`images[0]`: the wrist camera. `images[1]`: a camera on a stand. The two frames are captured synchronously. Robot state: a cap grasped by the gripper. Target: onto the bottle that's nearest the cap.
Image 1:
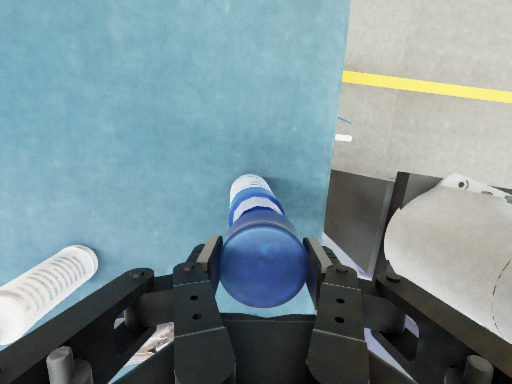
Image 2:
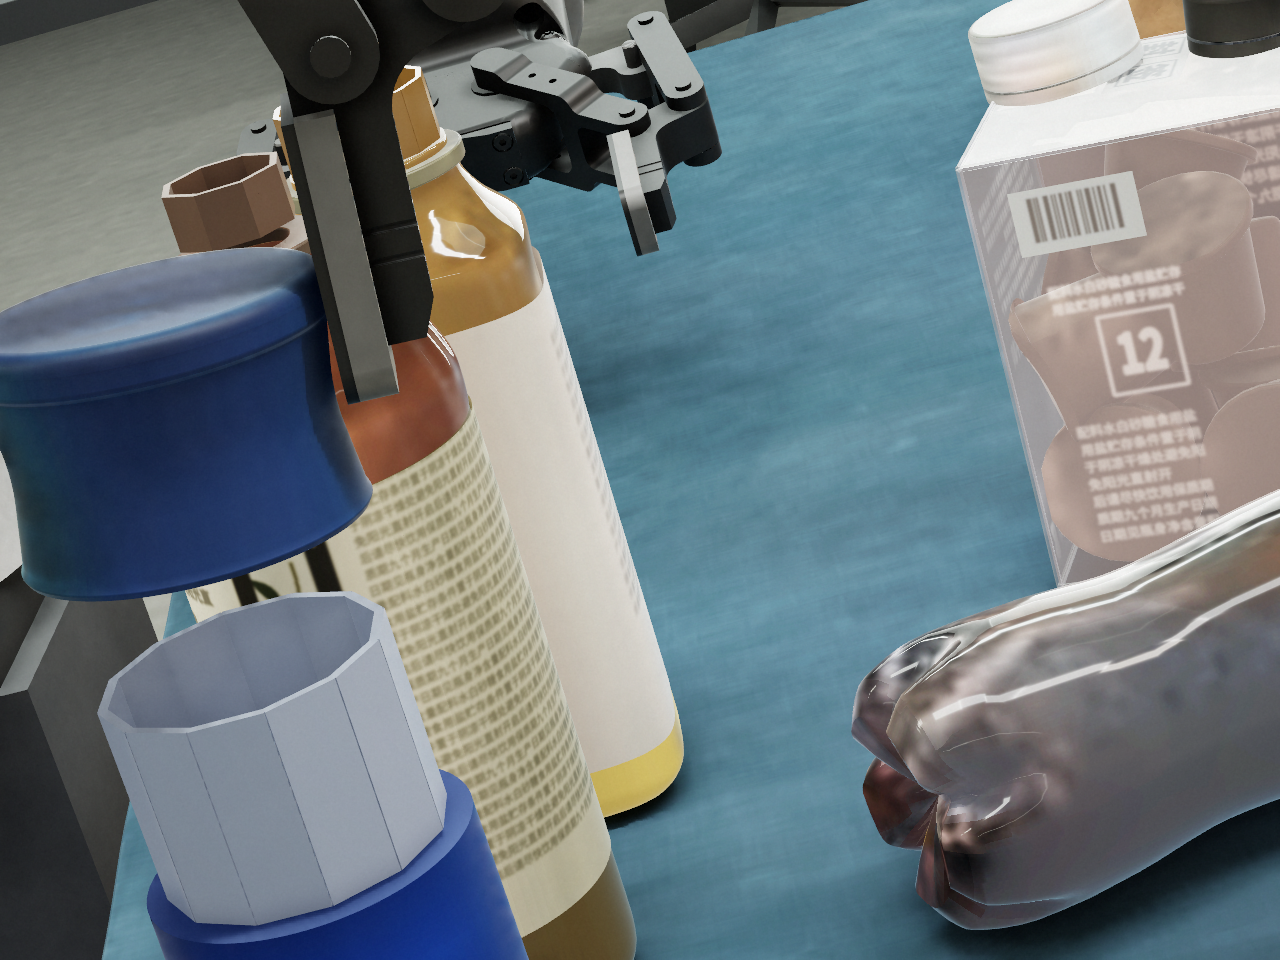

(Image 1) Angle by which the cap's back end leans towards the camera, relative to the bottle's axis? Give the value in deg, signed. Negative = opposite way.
-2
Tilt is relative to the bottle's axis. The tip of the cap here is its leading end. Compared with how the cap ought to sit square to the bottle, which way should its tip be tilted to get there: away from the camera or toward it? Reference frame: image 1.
Away from the camera
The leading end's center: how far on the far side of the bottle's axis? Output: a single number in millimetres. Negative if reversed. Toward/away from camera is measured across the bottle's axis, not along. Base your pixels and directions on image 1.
+3.3
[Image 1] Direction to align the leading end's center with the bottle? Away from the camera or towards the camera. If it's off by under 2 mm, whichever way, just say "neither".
Towards
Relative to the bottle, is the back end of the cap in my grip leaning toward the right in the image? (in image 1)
No
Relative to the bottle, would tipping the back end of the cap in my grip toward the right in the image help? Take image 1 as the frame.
Yes
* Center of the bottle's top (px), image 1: [260, 231]
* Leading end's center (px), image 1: [262, 244]
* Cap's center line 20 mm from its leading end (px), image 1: [262, 258]
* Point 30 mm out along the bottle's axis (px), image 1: [264, 246]
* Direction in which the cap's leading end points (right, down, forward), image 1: [0.01, -0.21, 0.98]
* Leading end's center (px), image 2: [199, 534]
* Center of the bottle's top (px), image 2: [242, 660]
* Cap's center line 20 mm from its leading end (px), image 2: [161, 389]
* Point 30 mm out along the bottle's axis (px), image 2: [168, 454]
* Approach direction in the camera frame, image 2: [0.27, 0.90, 0.35]
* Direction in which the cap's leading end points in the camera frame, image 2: [0.20, 0.94, 0.29]
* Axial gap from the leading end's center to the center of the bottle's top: 17.3 mm
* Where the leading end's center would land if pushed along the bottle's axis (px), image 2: [240, 650]
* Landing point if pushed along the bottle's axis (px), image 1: [260, 235]
